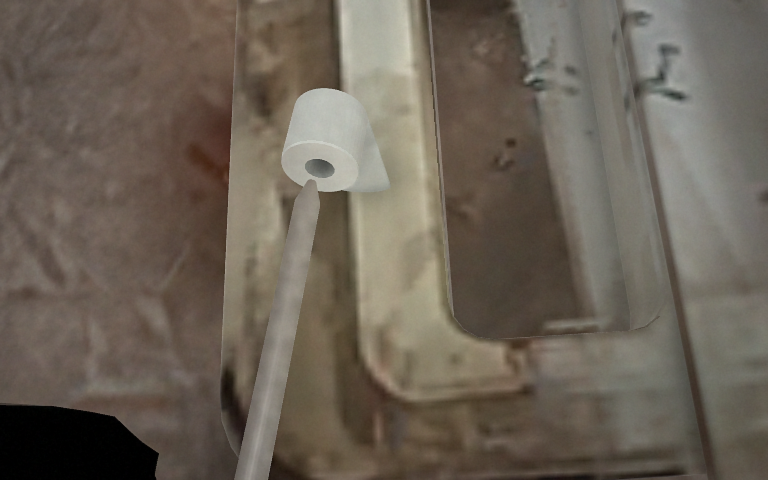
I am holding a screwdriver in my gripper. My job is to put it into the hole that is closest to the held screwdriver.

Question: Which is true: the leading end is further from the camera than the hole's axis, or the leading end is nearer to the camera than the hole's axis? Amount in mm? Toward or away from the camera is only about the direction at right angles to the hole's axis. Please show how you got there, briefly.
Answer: Leading end at (312, 180), hole at (319, 168)
Gap along the axis ≈ 10.1 mm
Pushed straight in, it lands at (320, 144)
Its miss has a component of 23.6 px nearer to the camera
Scale that way ≈ 2.69 px/mm
Offset = 23.6 / 2.69 = 8.8 mm
=> 8.8 mm nearer

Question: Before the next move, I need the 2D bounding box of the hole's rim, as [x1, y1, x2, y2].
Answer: [304, 158, 334, 177]

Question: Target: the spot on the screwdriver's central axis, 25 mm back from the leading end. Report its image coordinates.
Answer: (290, 282)

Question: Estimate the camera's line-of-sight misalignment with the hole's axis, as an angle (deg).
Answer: 53

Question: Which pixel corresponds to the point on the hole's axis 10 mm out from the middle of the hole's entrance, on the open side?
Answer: (312, 203)

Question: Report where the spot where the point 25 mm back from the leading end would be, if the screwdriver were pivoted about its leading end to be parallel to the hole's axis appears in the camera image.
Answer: (290, 282)
